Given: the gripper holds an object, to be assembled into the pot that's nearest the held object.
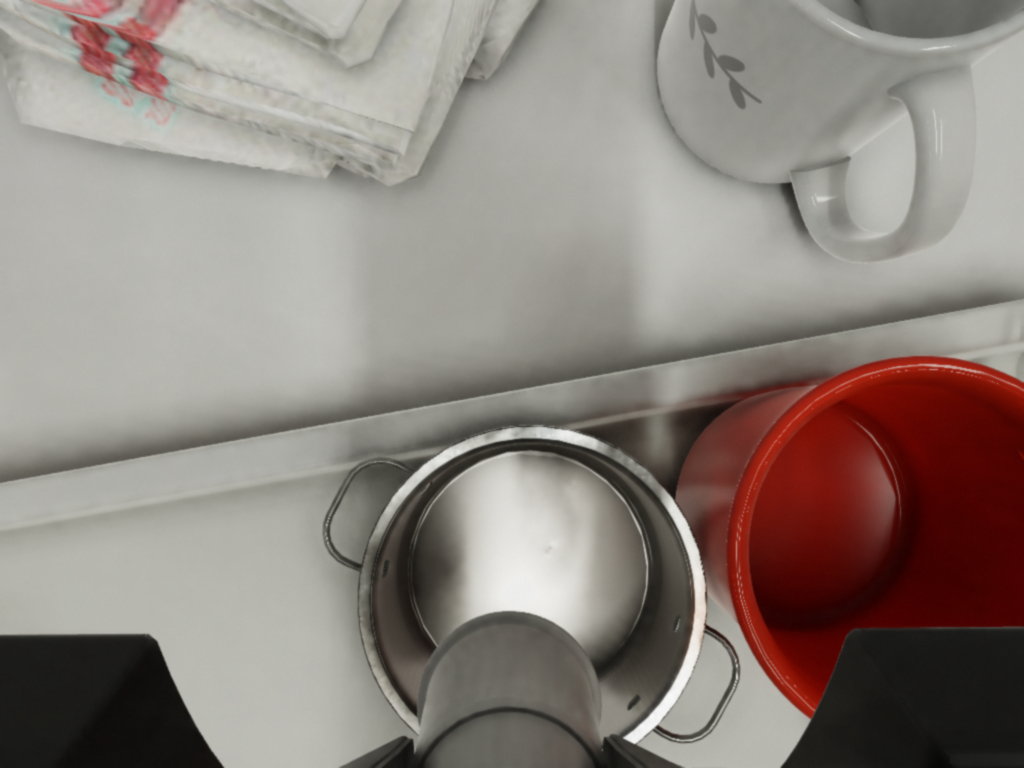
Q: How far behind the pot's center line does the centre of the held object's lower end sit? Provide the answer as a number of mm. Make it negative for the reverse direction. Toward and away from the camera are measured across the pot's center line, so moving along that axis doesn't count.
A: +20
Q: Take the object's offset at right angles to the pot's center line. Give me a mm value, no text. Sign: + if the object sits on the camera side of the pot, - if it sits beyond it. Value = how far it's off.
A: -20
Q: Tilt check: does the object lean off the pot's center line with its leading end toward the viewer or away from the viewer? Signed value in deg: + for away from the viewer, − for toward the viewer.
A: +0.5
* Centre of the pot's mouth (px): (532, 600)
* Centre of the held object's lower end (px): (509, 701)
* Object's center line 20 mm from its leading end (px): (509, 736)
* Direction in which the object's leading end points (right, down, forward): [0.00, 0.05, 1.00]
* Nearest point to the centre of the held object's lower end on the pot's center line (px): (534, 620)
